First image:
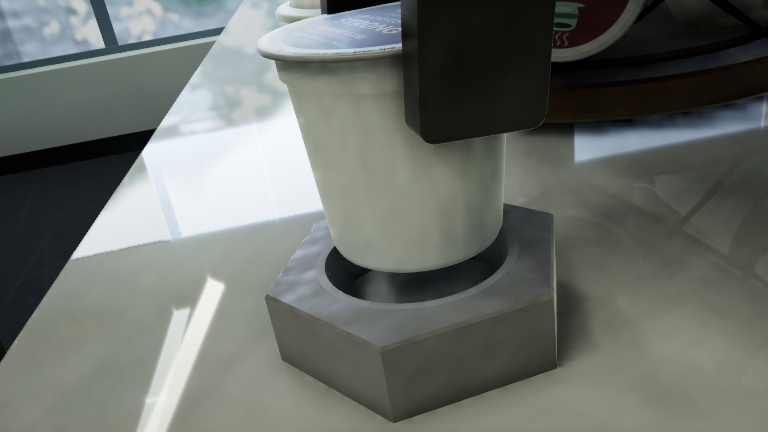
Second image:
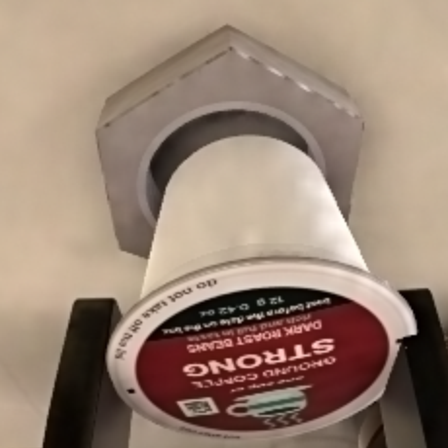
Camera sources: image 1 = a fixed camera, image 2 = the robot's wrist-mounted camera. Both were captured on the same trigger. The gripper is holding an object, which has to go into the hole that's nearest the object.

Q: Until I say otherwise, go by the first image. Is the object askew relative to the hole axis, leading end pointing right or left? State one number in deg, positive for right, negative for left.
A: -1

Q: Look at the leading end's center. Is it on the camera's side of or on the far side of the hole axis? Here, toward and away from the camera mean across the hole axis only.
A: far side

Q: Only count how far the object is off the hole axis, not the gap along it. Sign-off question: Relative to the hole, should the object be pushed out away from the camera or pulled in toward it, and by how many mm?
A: In toward the camera, 3 mm

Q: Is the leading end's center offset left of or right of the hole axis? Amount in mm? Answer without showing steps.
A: 1 mm right

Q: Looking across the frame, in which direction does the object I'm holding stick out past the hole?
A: To the right.
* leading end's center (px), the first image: (417, 231)
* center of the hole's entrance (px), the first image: (415, 251)
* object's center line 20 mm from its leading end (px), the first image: (406, 144)
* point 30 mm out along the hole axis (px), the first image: (395, 118)
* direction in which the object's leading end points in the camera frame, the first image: [0.13, 0.89, 0.44]
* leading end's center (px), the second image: (245, 203)
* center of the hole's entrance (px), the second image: (232, 188)
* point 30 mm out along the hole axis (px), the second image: (243, 285)
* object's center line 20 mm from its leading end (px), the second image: (252, 266)
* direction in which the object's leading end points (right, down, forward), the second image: [-0.11, -0.68, 0.72]
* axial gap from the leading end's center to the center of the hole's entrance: 3 mm
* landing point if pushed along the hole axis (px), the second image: (244, 194)
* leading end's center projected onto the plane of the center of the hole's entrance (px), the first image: (419, 244)

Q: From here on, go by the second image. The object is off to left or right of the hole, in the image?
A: Right

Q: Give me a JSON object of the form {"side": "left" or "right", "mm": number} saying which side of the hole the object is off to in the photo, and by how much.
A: {"side": "right", "mm": 2}
